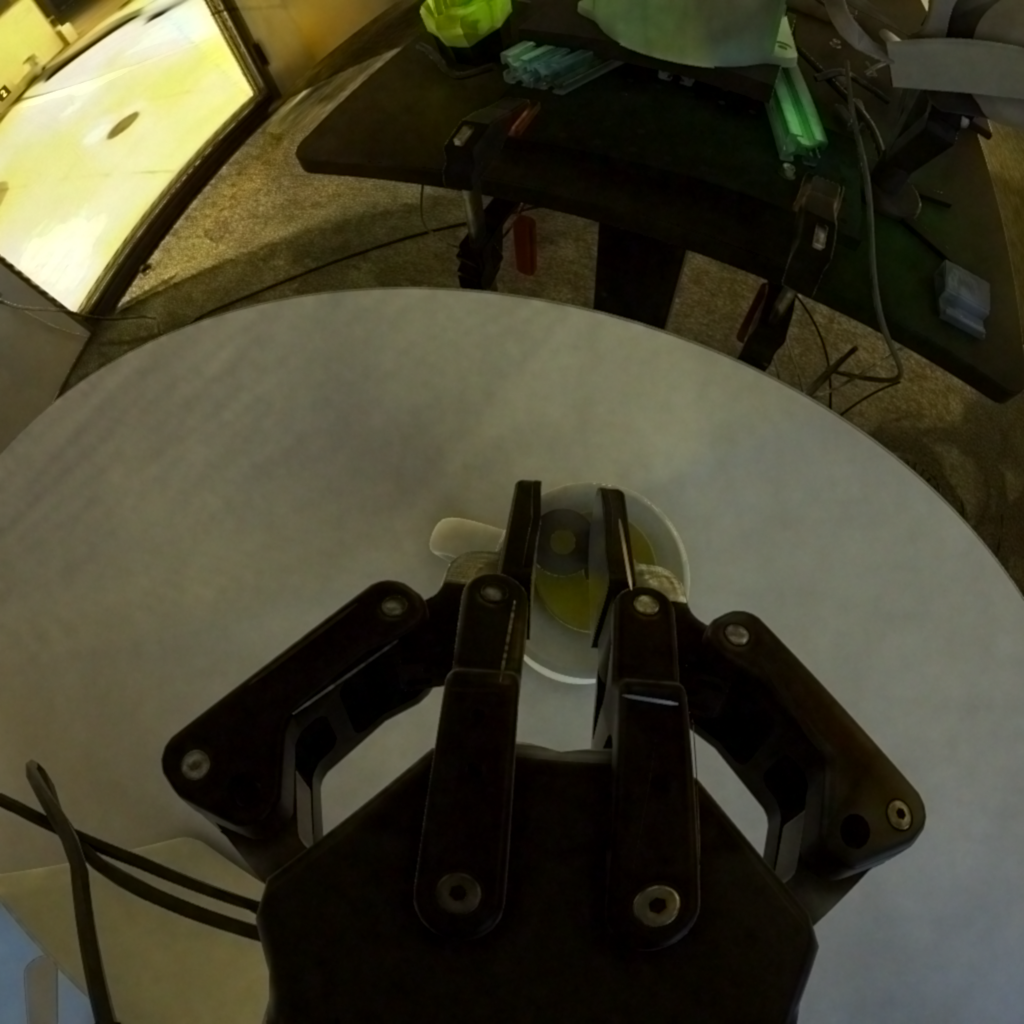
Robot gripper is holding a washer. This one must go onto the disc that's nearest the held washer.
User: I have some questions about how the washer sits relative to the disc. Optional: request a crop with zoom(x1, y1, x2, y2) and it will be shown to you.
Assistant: zoom(430, 420, 740, 730)
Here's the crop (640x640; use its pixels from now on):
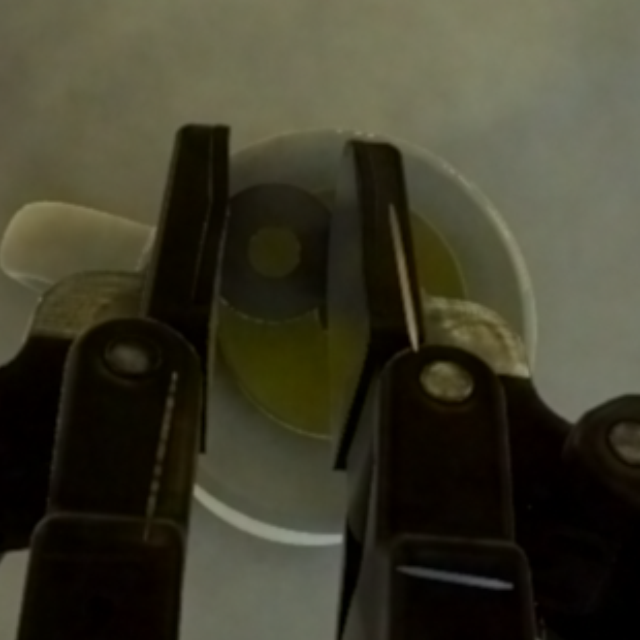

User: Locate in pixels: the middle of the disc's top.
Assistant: [343, 310]

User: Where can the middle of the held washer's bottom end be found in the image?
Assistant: [273, 253]

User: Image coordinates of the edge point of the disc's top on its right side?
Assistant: [469, 306]

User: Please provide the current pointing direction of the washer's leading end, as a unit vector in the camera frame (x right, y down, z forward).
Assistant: [0.02, 0.21, 0.98]

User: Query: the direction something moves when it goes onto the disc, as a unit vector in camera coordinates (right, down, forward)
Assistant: [0.10, 0.24, 0.96]

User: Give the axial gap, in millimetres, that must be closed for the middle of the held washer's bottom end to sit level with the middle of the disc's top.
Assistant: Unclear when looking along the axis: probably 6 to 23 mm. A side view would help.

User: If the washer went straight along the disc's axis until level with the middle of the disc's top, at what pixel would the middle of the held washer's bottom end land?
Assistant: [273, 264]

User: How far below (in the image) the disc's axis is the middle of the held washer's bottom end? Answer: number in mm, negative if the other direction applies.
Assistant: -6.8

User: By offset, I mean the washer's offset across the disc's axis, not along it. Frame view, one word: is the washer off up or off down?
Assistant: up

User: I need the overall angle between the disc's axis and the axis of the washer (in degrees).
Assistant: 5
